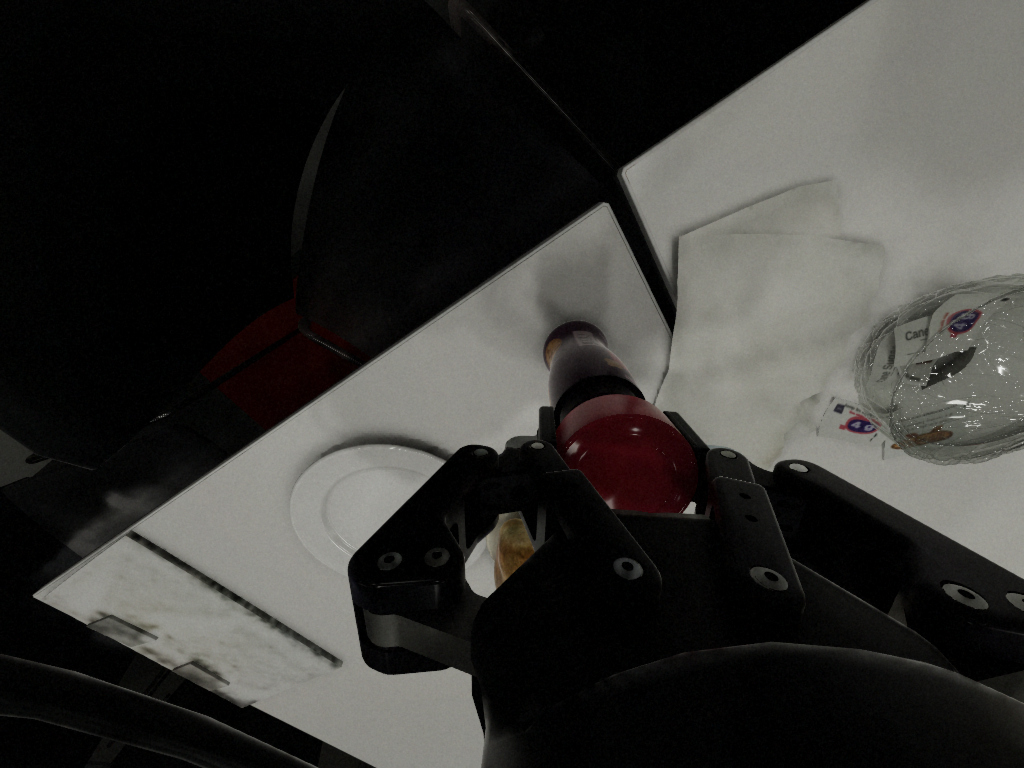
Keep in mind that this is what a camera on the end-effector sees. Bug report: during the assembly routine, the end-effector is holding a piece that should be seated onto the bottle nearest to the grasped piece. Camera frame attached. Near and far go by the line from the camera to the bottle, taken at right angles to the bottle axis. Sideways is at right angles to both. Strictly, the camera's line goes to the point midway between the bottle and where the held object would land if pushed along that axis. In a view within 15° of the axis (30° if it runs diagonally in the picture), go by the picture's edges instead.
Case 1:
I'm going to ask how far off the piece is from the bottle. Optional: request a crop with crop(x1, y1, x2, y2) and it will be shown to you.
crop(480, 290, 740, 550)
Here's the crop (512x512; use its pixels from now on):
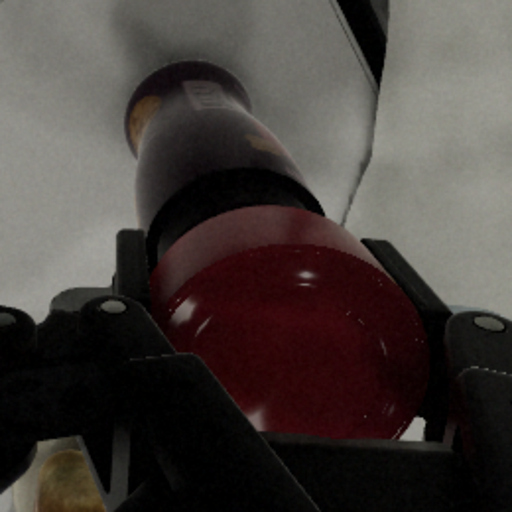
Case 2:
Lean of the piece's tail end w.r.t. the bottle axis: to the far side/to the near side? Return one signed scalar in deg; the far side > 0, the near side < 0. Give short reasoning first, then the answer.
If it were straight, the piece would be seen about 40° from end-on
It's seen about 29° from end-on
Its tail end leans 40 - 29 = 11° to the near side, so its leading end points to the far side
So: -11
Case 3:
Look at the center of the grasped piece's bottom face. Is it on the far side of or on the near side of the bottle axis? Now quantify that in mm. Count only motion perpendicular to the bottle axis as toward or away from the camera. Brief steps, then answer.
Leading end at (262, 319), bottle at (245, 274)
Gap along the axis ≈ 32.9 mm
Pushed straight on, it lands at (231, 236)
Its miss has a component of 40.6 px to the near side
Scale that way ≈ 3.35 px/mm
Offset = 40.6 / 3.35 = 12.1 mm
So: near side, 12.1 mm
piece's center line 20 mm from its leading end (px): (282, 372)
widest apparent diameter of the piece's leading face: 248 px
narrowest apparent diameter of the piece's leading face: 217 px
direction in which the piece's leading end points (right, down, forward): [0.08, -0.30, 0.95]
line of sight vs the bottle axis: 36°
